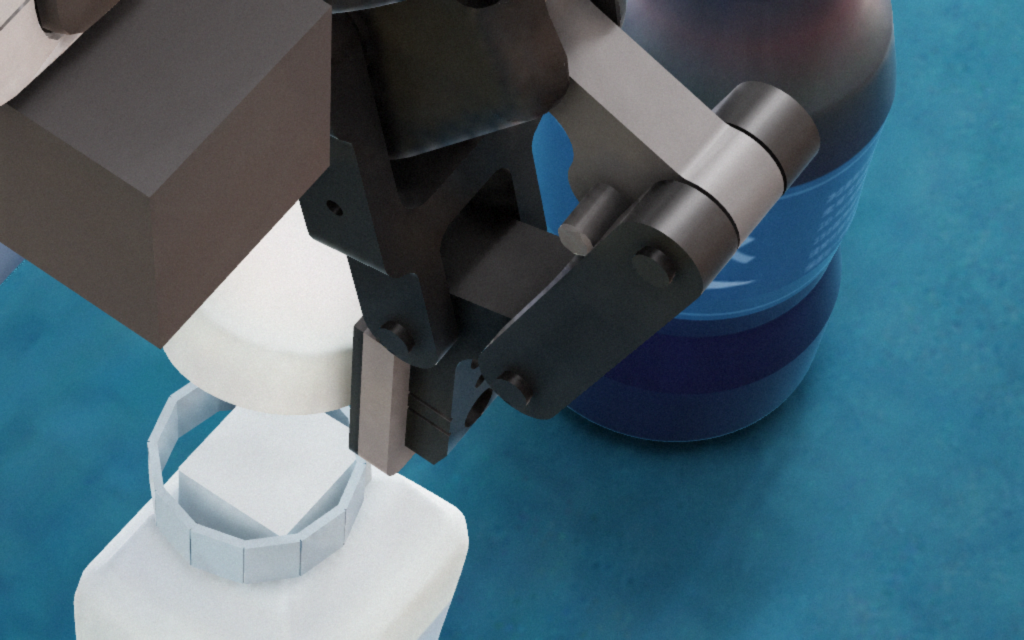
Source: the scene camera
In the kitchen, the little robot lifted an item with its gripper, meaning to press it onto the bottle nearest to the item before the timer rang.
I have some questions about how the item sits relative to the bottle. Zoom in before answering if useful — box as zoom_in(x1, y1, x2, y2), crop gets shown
zoom_in(0, 70, 570, 640)
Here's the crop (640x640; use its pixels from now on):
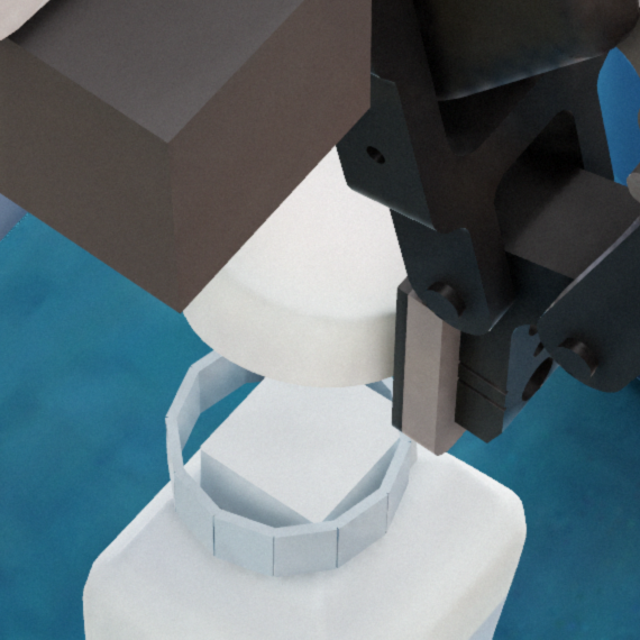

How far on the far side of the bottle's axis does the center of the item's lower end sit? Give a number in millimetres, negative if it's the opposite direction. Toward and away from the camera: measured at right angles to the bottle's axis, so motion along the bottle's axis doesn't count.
4.5

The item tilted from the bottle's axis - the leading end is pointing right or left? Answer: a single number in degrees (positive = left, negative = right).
6

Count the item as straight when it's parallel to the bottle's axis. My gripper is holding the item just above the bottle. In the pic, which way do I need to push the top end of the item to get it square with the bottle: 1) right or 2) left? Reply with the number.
2

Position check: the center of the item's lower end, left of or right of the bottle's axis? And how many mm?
right, 3.4 mm

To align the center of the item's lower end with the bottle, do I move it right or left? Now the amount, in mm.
left, 3.4 mm

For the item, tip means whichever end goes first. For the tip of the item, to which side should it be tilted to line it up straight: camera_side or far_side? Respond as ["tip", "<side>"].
["tip", "far_side"]

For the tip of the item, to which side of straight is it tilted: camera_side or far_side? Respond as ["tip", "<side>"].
["tip", "camera_side"]
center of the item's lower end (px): (319, 279)
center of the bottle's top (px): (290, 429)
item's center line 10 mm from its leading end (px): (329, 228)
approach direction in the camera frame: [-0.07, 0.53, 0.84]
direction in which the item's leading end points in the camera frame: [-0.18, 0.63, 0.76]
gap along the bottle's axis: 30.0 mm
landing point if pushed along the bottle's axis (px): (317, 400)
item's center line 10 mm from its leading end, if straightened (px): (320, 236)
